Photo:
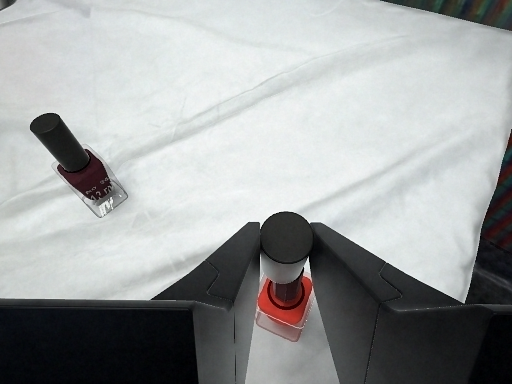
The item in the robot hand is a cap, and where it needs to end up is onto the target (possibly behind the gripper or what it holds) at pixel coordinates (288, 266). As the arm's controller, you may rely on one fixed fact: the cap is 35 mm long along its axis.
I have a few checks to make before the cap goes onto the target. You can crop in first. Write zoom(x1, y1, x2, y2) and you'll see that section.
zoom(210, 150, 350, 290)
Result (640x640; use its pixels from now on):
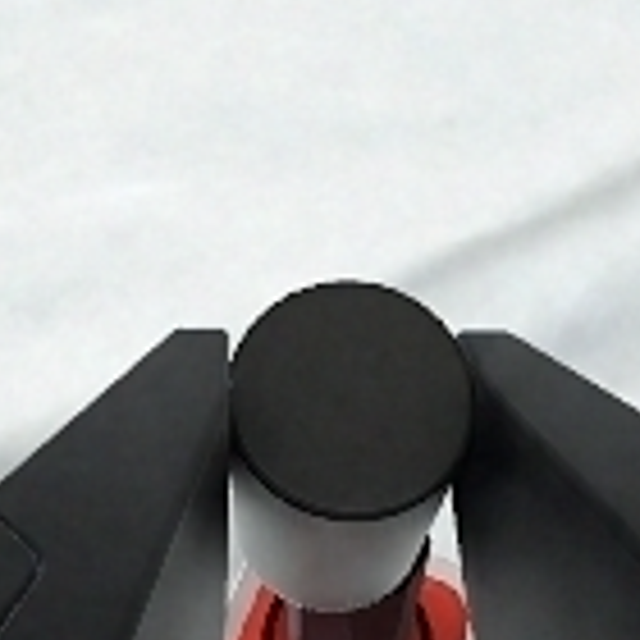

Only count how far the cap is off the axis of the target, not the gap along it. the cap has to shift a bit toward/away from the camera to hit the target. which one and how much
toward, 0.9 mm

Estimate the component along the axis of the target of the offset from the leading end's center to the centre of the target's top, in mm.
1.4 mm

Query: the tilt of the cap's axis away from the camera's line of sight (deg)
13°

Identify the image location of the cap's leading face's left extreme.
(234, 503)

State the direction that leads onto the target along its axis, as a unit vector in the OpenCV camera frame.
[0.05, 0.56, 0.83]

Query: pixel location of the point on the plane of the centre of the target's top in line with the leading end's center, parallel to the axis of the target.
(328, 520)

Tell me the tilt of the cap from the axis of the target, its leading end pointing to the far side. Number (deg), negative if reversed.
8

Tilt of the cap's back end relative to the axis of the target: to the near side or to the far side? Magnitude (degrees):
Near side, 8°

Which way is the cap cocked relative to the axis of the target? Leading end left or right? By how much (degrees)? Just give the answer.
Left, 2°

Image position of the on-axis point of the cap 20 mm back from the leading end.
(339, 453)

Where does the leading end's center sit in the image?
(328, 514)

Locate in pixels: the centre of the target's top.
(358, 533)

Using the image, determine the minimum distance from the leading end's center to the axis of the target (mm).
2.9 mm
